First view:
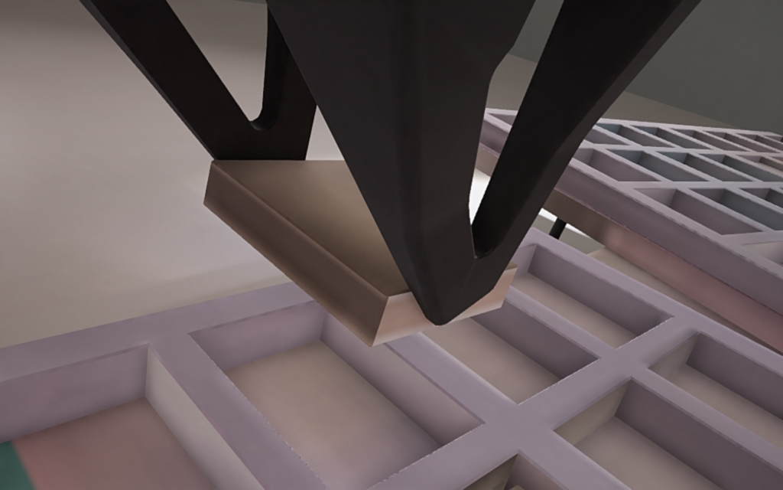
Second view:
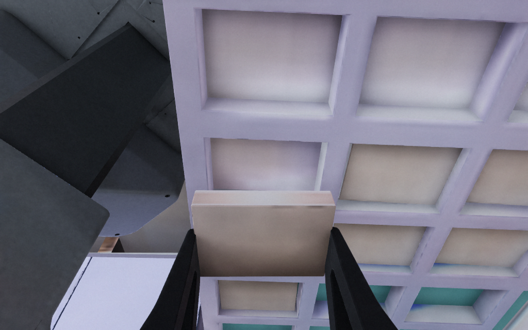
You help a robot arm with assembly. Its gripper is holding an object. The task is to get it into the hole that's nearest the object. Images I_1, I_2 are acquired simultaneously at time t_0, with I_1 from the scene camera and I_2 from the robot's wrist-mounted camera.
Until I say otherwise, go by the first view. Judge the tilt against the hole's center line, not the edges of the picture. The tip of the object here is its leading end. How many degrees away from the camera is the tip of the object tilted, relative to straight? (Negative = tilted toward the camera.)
-2°
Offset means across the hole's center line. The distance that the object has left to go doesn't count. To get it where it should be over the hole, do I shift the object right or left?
right
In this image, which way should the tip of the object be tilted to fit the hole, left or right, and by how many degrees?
Right, 5 degrees
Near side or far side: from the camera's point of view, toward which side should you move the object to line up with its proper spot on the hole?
Far side
